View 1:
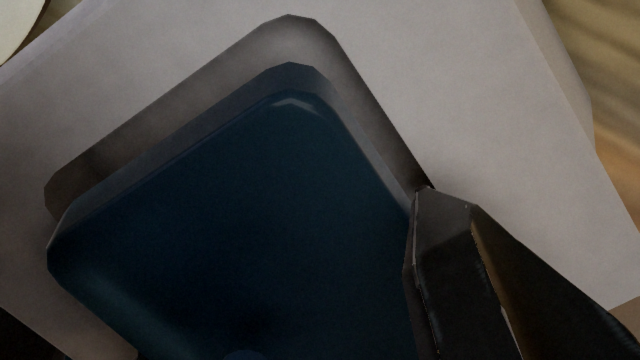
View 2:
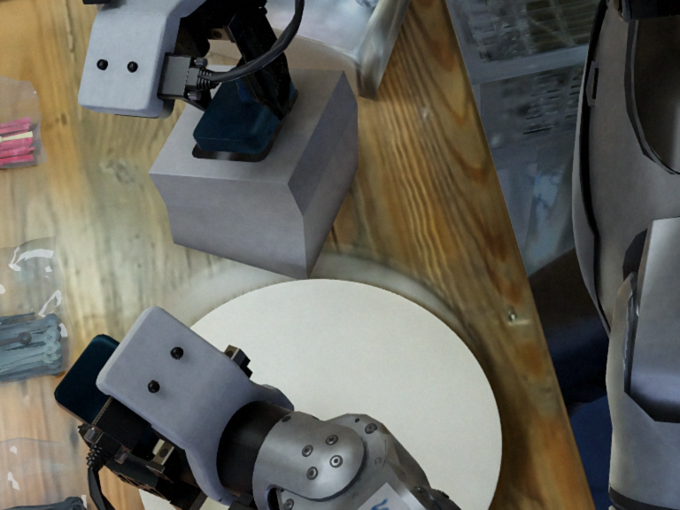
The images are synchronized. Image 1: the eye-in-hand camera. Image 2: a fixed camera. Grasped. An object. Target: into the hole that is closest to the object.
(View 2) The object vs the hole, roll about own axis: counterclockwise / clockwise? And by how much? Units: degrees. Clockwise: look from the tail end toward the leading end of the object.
Clockwise, 1°
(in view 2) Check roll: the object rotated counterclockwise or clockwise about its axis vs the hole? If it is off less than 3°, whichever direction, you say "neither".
neither
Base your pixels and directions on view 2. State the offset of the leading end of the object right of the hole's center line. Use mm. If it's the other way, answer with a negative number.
2.3
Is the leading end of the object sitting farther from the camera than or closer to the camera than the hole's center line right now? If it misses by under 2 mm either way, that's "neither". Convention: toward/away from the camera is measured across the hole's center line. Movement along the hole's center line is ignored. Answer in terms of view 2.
neither
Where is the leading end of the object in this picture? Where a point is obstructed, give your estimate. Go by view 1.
[291, 271]
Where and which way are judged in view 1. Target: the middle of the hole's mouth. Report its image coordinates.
[292, 249]
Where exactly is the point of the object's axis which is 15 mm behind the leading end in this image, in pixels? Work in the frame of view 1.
[293, 339]
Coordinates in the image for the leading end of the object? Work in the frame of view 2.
[248, 115]
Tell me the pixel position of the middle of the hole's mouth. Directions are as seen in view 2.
[246, 120]
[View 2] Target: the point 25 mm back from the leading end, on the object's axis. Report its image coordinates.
[233, 85]
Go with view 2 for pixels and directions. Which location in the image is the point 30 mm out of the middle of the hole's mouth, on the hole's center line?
[229, 84]
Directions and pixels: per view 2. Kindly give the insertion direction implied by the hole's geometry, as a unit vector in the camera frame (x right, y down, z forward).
[0.29, 0.64, 0.71]
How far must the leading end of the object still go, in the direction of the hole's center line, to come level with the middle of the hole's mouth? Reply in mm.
2.6 mm
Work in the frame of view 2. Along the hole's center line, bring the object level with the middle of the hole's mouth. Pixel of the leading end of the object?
[250, 118]
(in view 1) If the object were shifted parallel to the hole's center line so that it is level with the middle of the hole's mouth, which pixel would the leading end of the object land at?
[291, 260]
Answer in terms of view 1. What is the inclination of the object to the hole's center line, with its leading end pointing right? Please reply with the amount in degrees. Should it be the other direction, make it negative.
0
